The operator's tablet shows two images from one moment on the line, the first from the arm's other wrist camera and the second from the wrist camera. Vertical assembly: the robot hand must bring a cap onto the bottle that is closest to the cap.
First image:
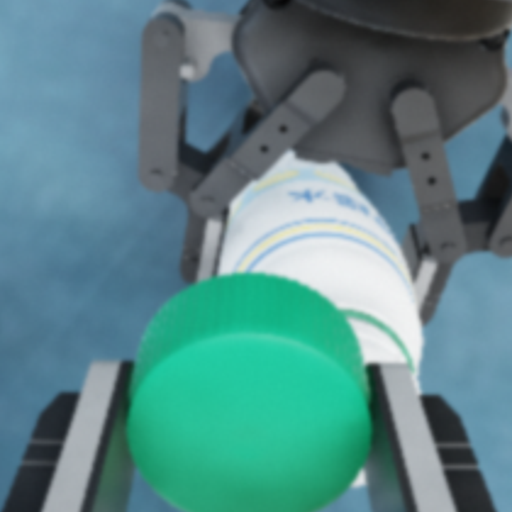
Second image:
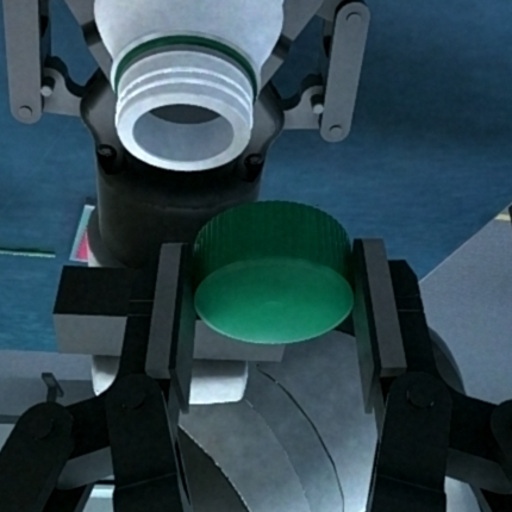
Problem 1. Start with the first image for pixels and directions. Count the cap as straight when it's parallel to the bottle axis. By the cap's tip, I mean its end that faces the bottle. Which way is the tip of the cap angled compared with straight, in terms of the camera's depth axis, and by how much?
Toward the camera, 13°
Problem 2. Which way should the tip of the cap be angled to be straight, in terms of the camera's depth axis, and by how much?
Away from the camera, 13°
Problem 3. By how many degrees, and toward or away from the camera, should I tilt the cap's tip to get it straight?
13 degrees, away from the camera.
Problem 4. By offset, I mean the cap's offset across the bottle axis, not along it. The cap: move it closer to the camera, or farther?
Farther
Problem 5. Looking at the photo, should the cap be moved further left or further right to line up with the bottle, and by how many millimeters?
Further right, 18 mm
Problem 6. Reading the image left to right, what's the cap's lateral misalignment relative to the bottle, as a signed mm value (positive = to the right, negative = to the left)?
-18 mm
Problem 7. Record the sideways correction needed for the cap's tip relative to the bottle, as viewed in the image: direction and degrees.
Left, 2°
